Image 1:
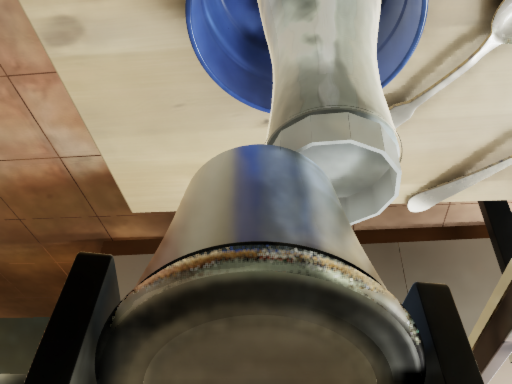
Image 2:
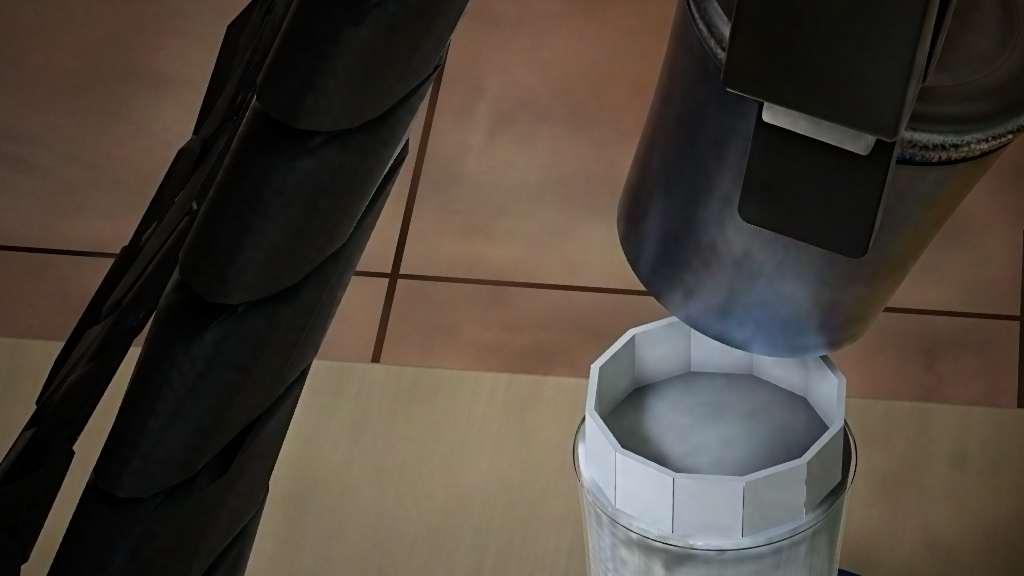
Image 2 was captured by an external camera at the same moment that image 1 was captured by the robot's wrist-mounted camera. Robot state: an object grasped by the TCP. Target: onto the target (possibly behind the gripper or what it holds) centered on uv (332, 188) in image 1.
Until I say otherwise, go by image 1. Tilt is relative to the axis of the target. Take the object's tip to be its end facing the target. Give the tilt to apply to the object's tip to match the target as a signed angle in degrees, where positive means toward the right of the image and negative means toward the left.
+4°

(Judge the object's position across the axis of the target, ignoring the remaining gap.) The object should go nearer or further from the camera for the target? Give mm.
Further, 2.6 mm.

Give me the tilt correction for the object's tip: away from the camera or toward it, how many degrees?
Toward the camera, 19°

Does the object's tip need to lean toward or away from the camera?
It needs to lean toward the camera.

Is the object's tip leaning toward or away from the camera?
It's leaning away from the camera.

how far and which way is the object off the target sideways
23.1 mm left

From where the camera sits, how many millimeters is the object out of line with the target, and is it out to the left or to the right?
23.1 mm, to the left

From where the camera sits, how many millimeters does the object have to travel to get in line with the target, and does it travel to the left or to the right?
23.1 mm, to the right
